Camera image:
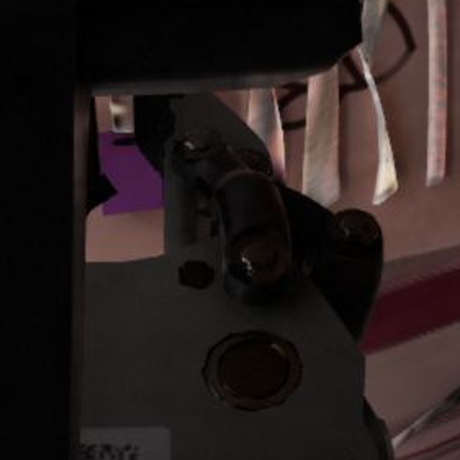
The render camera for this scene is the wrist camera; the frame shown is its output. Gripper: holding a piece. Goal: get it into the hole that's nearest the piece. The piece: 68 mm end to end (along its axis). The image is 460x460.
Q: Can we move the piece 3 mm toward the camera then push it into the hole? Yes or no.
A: No. Swing the piece's rear end 23 degrees away from the camera, pivoting on its leading end. Then make that move, and guide it straight in.
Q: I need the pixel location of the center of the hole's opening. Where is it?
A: (129, 141)
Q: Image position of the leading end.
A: (128, 129)
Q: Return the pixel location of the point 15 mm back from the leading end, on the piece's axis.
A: (126, 102)
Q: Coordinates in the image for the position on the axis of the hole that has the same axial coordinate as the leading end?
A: (129, 135)
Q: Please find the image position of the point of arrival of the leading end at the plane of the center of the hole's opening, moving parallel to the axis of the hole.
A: (128, 135)
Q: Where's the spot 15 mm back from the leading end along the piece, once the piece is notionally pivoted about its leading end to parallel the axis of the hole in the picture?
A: (126, 86)
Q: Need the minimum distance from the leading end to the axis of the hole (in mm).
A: 3 mm
